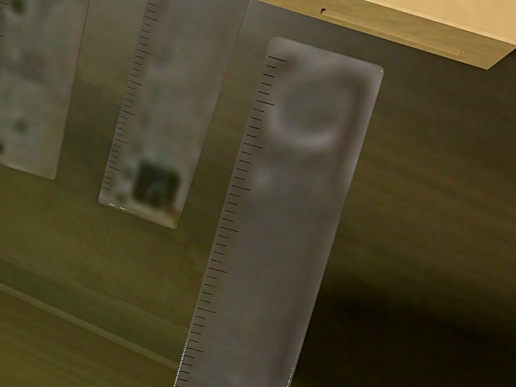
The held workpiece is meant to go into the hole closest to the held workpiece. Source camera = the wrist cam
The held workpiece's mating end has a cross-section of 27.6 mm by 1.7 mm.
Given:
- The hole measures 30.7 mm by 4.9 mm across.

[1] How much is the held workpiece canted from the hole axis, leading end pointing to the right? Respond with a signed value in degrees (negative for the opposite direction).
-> -4

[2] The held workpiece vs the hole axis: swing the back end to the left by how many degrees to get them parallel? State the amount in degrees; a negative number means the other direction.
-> 4
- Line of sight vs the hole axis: 75°

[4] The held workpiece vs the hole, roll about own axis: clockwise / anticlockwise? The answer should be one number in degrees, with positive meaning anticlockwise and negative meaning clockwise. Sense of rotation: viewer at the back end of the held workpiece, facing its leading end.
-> -11

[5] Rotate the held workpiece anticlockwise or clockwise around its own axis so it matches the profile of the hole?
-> Anticlockwise
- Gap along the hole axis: 4.8 mm
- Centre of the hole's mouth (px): (390, 31)
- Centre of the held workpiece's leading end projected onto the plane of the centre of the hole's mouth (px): (336, 29)
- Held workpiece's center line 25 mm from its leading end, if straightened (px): (290, 156)

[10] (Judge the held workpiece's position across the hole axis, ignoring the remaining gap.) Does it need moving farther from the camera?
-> No.

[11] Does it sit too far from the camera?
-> Yes.
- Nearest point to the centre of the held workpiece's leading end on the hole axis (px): (382, 54)
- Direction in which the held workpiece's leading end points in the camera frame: [0.26, -0.95, -0.15]
